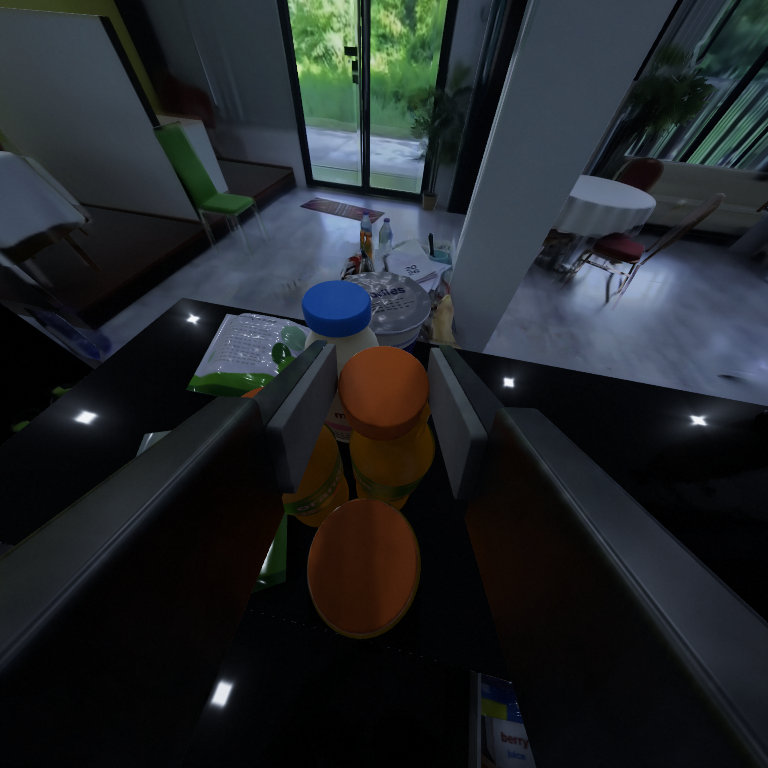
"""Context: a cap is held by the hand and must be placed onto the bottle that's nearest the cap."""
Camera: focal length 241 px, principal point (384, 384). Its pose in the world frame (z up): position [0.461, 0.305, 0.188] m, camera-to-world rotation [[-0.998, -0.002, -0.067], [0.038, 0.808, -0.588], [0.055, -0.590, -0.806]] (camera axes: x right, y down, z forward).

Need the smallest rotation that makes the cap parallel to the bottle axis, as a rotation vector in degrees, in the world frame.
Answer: [10, -2, 0]

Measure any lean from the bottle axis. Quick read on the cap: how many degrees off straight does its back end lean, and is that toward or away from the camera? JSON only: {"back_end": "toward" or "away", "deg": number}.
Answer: {"back_end": "toward", "deg": 9.9}

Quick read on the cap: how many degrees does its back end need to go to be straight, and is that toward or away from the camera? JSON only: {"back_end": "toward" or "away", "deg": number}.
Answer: {"back_end": "away", "deg": 9.9}

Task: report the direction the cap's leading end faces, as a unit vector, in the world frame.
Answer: [-0.03, -0.17, -0.99]

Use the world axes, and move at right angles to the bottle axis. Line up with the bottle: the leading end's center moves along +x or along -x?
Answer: -x

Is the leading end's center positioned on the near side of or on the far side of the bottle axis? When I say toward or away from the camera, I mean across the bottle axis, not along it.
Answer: Near side

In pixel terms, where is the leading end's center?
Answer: (382, 401)

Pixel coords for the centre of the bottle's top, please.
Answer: (400, 405)

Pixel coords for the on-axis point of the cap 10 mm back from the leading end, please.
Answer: (383, 391)

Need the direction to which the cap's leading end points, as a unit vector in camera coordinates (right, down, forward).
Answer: [-0.03, 0.44, 0.90]

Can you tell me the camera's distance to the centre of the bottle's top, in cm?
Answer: 10.5 cm

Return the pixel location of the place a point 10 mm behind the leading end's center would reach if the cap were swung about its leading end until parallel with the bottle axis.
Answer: (384, 387)

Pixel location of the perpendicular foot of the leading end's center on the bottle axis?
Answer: (401, 398)

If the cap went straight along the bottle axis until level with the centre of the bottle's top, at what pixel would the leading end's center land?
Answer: (382, 408)
